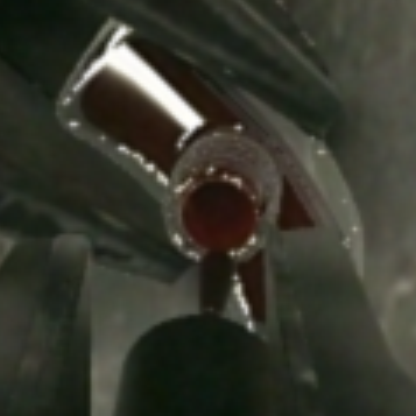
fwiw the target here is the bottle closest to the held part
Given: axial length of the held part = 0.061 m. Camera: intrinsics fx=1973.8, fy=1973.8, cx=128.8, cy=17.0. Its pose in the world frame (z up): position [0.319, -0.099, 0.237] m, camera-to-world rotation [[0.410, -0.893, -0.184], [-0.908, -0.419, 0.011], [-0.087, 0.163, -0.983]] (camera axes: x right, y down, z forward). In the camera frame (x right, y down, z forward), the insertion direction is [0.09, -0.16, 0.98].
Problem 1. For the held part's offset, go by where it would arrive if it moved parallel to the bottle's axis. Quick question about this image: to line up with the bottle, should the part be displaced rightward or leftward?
It should be displaced leftward.
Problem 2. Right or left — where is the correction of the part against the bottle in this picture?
Left
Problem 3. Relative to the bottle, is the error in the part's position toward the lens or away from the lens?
Away from the lens
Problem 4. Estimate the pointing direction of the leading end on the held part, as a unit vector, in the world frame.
[0.17, 0.07, -0.98]
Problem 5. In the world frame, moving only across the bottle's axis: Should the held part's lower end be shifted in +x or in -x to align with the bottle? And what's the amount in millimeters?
+x, 4 mm
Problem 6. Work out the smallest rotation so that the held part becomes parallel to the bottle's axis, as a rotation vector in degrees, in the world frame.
[-4, 10, 0]
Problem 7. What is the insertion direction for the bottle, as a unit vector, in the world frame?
[0.00, 0.00, -1.00]
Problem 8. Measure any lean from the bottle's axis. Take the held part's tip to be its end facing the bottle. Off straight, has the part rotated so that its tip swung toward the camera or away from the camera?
Toward the camera
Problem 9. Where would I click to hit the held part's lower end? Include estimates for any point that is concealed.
(218, 262)
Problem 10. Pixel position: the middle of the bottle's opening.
(218, 215)
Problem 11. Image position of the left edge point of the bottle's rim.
(183, 210)
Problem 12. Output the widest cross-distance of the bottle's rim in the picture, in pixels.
72 px
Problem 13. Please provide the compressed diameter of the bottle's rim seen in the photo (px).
68 px
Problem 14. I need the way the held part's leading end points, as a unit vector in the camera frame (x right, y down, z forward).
[0.09, -0.34, 0.94]
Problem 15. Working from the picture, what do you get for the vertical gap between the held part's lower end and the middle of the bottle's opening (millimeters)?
1 mm
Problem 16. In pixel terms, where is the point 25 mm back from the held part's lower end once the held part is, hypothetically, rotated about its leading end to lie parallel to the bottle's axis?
(206, 341)
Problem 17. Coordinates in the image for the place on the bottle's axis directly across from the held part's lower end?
(218, 218)
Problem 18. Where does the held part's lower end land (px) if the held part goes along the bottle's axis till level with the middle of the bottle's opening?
(219, 259)
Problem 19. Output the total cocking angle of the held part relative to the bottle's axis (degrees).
10.6 degrees
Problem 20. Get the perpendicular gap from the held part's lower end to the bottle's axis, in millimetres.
5 mm
